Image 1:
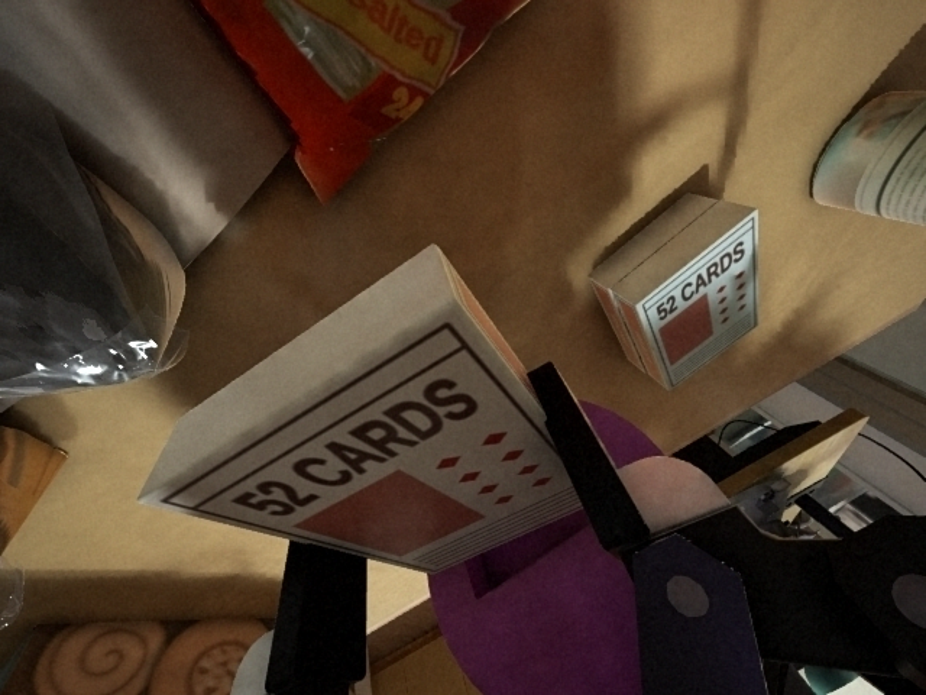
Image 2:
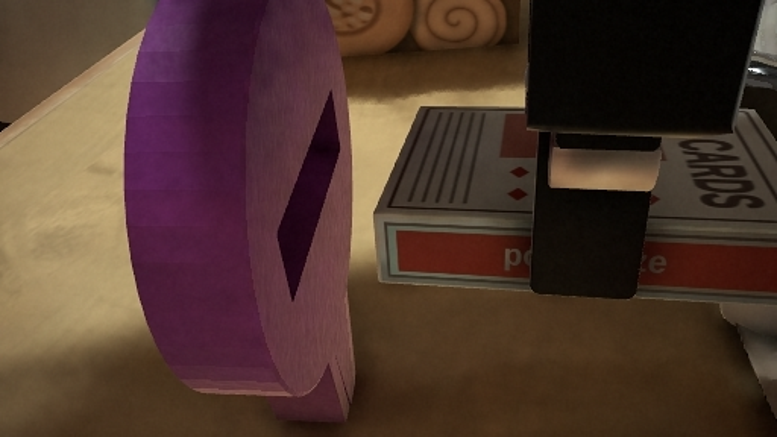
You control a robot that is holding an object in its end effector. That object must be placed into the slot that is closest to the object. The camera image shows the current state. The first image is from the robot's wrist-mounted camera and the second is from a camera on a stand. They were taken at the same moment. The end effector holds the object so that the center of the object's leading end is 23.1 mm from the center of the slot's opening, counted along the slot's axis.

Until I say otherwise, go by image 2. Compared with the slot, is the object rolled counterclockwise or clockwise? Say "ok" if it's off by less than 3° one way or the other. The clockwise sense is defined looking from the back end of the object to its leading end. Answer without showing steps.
clockwise

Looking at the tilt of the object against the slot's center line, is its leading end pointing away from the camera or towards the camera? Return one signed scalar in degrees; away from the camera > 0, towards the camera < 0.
+4

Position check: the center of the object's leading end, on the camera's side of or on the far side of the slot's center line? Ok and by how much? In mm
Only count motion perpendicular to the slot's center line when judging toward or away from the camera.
0.2 mm to the camera's side

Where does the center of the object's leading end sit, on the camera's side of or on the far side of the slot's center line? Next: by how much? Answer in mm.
0.2 mm to the camera's side

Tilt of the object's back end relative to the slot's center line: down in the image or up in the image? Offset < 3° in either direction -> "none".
none
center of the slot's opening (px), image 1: (534, 524)
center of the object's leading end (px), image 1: (506, 511)
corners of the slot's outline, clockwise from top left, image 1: (459, 544), (590, 450), (626, 499), (476, 600)
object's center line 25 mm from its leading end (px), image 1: (471, 488)
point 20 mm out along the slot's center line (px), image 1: (510, 512)
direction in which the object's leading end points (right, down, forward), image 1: [0.50, 0.58, 0.65]
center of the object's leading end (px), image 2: (401, 183)
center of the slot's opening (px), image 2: (314, 184)
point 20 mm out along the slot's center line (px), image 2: (389, 183)
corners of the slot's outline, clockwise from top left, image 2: (331, 87), (340, 149), (292, 304), (276, 233)
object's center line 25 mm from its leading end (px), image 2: (499, 186)
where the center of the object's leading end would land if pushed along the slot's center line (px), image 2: (314, 183)
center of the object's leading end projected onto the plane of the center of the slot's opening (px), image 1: (535, 524)

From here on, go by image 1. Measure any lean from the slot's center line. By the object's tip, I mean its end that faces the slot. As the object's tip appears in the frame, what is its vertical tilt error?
Tip tilted down

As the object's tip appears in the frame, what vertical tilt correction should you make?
Tip tilted up

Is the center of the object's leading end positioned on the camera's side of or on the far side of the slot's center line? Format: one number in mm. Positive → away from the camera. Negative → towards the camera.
-0.3
